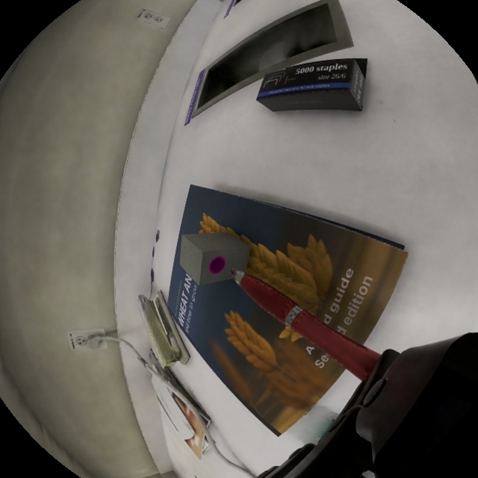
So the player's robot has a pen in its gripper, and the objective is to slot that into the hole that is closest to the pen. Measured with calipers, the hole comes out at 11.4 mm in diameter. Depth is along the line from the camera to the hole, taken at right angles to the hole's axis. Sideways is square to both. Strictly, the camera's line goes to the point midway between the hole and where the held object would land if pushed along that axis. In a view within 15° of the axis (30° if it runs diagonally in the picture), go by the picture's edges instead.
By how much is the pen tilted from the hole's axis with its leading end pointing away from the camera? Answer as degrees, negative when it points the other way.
4
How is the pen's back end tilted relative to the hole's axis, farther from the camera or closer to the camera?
Closer
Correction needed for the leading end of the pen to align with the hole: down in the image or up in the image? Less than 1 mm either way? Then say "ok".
Down
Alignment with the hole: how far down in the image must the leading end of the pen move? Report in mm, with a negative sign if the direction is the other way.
3.3
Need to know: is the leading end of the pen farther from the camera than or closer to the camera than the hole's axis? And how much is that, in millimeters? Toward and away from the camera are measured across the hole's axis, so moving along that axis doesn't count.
Farther, 0.8 mm
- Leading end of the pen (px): (232, 270)
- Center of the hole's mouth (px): (217, 265)
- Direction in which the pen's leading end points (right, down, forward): [-0.58, -0.31, 0.75]
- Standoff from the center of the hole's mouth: 13.4 mm
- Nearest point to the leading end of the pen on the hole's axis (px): (228, 274)
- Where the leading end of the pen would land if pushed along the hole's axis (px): (221, 262)
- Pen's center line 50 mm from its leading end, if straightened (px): (291, 313)
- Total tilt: 4°
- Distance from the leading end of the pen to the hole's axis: 3.4 mm
